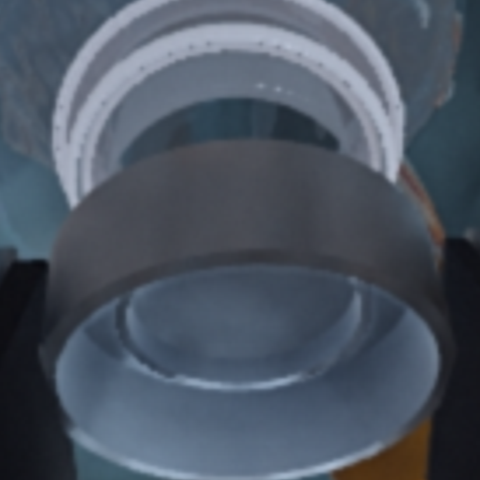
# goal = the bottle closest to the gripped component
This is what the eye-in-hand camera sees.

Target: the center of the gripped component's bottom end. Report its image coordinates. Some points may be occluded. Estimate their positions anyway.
(241, 275)
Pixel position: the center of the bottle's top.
(234, 216)
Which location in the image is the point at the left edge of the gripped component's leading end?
(53, 288)
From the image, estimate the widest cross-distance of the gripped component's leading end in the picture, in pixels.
381
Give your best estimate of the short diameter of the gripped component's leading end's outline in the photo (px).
249
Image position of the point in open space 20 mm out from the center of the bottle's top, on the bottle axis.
(243, 349)
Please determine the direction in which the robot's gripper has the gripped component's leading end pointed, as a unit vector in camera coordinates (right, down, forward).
[-0.04, -0.79, 0.61]
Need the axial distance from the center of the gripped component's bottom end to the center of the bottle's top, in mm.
10.0
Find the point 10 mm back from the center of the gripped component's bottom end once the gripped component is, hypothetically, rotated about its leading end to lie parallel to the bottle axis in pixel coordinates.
(247, 348)
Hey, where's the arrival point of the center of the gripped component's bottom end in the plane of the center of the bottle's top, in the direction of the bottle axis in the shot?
(237, 215)
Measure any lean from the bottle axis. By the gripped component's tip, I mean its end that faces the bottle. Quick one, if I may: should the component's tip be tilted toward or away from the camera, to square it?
Away
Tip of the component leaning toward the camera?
Yes
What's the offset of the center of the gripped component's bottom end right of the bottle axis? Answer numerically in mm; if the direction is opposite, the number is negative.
0.3
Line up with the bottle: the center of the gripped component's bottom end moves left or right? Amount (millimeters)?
0.3 mm left
